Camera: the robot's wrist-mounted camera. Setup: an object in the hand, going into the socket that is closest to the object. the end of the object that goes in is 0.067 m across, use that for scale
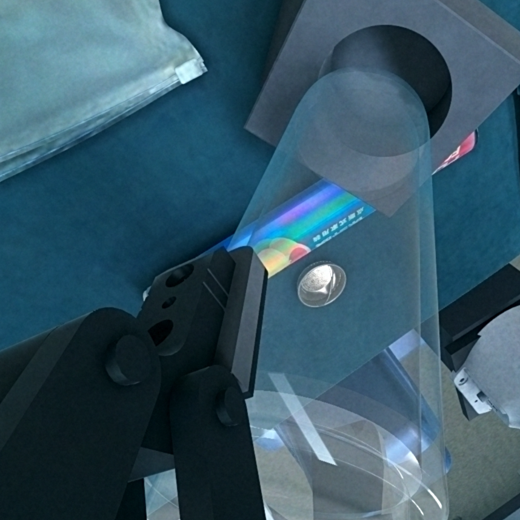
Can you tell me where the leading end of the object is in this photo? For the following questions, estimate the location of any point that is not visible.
(359, 134)
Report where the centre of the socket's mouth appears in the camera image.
(381, 97)
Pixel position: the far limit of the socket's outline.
(363, 154)
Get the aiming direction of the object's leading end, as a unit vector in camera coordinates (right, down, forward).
[0.18, -0.66, 0.73]
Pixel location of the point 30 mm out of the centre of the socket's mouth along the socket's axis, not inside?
(373, 125)
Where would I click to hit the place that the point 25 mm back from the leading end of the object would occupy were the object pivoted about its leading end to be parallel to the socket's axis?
(350, 161)
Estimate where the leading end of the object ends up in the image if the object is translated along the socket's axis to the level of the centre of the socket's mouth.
(367, 110)
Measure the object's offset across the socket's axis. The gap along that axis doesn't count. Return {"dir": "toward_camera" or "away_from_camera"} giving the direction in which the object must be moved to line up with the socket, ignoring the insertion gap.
{"dir": "toward_camera"}
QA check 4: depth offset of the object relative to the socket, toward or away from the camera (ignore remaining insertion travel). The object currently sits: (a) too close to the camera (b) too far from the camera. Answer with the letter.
b
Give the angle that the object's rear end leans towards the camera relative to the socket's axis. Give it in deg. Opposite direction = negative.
4
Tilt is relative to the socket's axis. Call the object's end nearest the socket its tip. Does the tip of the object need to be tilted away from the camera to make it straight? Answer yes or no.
no
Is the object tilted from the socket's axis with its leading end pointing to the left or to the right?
Left
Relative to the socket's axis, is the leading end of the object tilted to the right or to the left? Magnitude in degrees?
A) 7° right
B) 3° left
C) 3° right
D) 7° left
B
